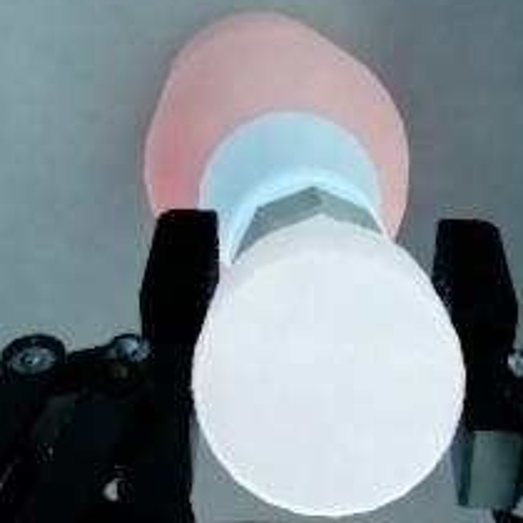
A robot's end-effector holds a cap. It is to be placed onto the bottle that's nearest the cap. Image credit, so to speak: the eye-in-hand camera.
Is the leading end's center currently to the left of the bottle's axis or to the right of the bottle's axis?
Left
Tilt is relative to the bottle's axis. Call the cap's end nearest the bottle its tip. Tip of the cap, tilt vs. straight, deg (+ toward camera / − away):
-6°
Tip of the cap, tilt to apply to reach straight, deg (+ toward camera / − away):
6°
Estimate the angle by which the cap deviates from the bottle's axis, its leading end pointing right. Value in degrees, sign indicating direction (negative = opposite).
+4
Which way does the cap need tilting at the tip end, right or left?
Left
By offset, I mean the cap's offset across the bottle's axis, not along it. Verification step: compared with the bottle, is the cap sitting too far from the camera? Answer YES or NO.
NO
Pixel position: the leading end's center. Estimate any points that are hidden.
(325, 341)
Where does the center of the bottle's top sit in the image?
(318, 287)
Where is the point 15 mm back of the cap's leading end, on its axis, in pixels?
(328, 378)
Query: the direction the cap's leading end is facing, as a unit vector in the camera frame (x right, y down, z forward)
[0.03, 0.01, 1.00]
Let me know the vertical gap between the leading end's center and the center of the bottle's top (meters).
0.0236 m
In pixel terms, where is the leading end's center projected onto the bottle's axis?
(338, 345)
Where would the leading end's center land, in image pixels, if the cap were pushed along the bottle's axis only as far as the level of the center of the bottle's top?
(307, 284)
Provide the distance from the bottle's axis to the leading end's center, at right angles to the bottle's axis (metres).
0.0017 m
